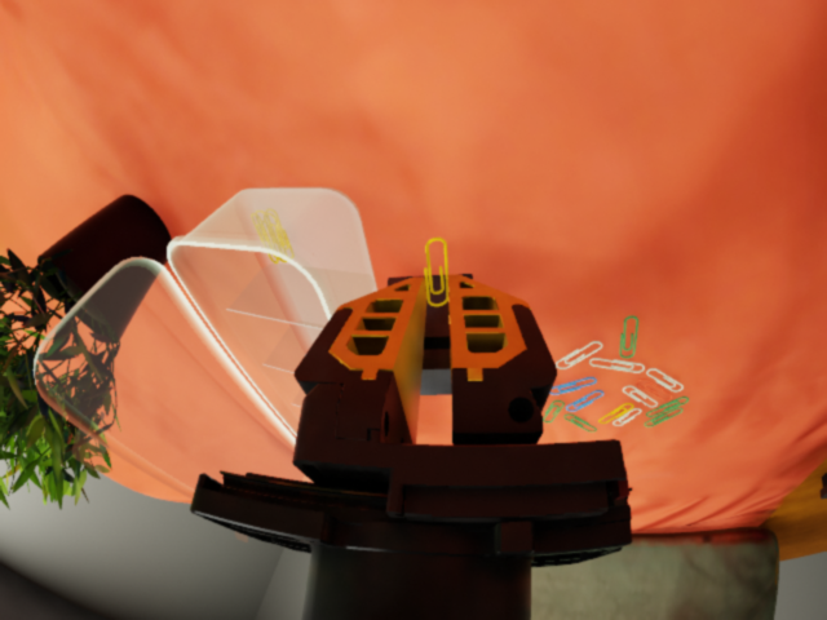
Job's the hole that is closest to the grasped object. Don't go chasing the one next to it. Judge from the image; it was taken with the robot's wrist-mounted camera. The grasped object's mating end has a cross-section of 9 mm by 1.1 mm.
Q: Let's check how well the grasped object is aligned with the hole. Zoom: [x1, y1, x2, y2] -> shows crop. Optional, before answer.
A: [370, 230, 500, 360]
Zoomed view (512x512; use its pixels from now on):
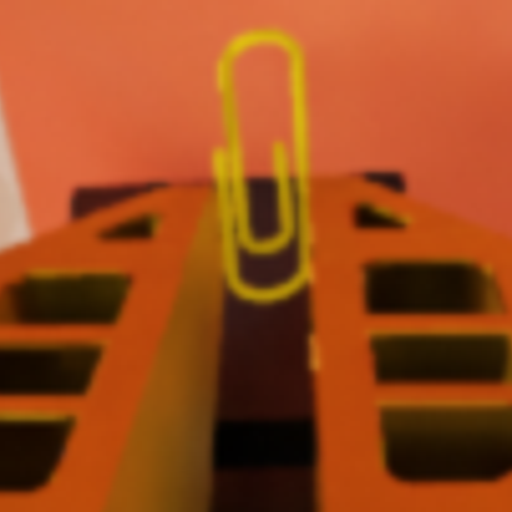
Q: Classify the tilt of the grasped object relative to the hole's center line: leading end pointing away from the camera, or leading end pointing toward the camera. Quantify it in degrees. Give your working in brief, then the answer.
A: Leading end at [272, 298]
30 mm back along its center line: [252, 75]
If it were straight, that would be at [248, 72]
The difference has a component of 3.7 px toward the camera
At about 6.91 px/mm, that's 3.7 / 6.91 = 0.5 mm
Its back end leans asin(0.5 / 30) = 1° that way, so its leading end points away from the camera
Answer: 1° away
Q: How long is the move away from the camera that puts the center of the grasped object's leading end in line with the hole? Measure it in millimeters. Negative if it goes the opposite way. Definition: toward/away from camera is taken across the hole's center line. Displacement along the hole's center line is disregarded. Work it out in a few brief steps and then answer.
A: Leading end at [272, 298], hole at [264, 443]
Gap along the axis ≈ 11.9 mm
Pushed straight in, it lands at [279, 372]
Its miss has a component of 69.6 px away from the camera
Scale that way ≈ 7.24 px/mm
Offset = 69.6 / 7.24 = 9.6 mm
Answer: -9.6
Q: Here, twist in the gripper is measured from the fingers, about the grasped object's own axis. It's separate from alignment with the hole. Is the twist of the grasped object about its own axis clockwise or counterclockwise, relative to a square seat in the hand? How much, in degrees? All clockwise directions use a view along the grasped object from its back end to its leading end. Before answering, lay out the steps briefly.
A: Across its leading end, its midline runs from [241, 304] to [302, 292]
Square in the fingers, that would run from [241, 298] to [303, 298]
So it's rolled about 13° counterclockwise
Answer: 13° counterclockwise
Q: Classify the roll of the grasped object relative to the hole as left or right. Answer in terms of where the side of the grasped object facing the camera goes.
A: Right
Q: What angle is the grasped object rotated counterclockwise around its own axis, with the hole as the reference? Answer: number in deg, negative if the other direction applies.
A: 12
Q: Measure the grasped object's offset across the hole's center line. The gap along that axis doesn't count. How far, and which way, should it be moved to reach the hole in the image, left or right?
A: 2.4 mm left
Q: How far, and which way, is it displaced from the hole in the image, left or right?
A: 2.4 mm right
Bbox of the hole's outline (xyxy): [195, 417, 332, 470]
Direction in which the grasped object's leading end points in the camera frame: [0.11, 0.66, 0.75]
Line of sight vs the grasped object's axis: 42°
